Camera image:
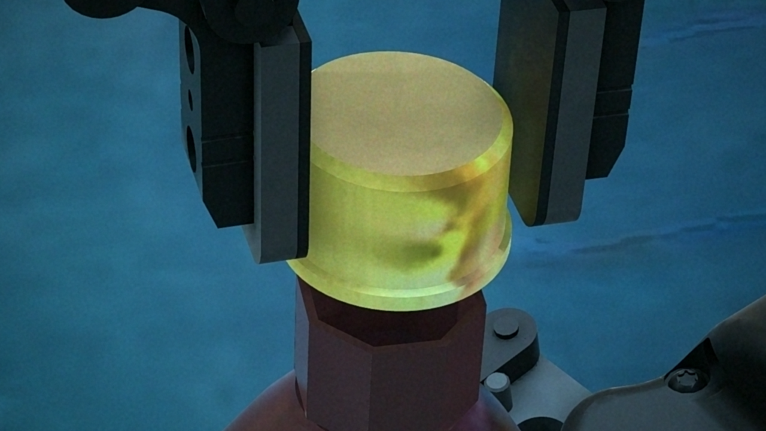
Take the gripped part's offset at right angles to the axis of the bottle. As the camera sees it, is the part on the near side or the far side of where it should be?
the far side
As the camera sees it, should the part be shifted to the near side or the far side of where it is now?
the near side
